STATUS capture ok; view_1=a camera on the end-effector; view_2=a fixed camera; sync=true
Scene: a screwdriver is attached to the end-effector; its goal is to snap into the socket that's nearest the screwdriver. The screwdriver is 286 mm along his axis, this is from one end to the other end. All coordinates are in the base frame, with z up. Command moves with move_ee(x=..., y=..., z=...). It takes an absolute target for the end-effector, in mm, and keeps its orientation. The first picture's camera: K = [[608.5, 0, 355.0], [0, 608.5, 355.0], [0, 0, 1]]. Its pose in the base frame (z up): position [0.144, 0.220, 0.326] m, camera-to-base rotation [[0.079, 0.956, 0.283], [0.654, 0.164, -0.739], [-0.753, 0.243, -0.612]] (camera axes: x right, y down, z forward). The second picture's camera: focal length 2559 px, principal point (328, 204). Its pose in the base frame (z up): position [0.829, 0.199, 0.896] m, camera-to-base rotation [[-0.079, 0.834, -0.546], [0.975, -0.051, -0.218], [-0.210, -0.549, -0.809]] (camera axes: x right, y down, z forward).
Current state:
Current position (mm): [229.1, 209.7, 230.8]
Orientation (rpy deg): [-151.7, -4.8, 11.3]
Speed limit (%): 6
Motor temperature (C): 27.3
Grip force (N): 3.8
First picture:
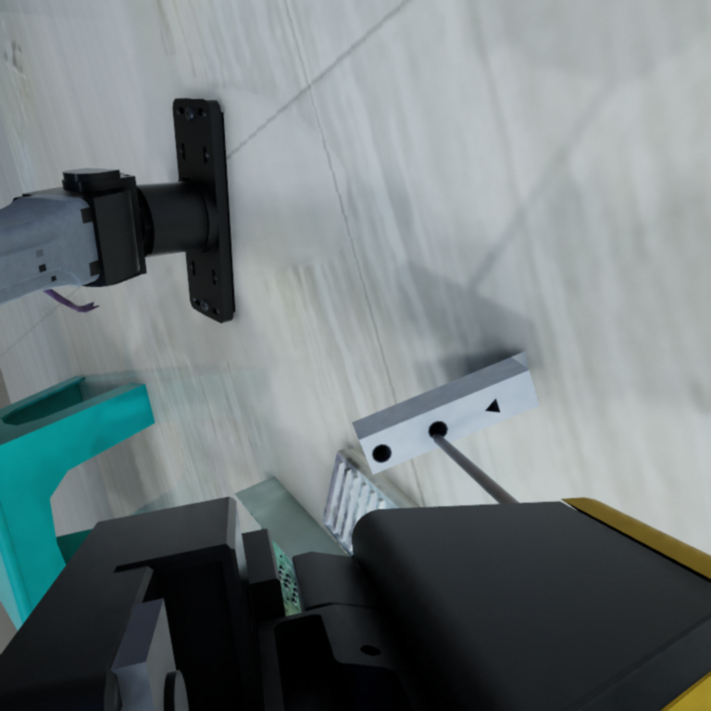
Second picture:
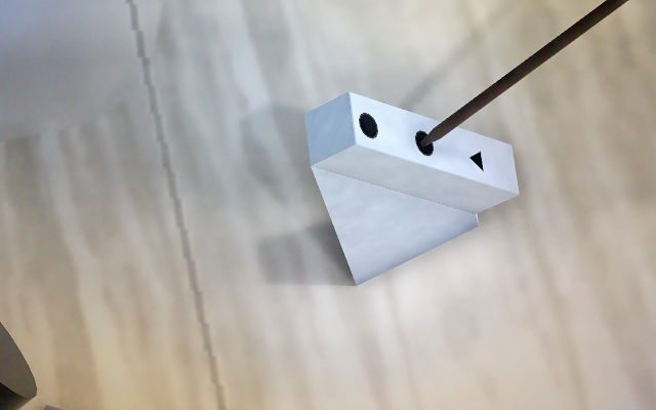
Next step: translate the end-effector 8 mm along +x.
move_ee(x=237.1, y=209.7, z=230.8)
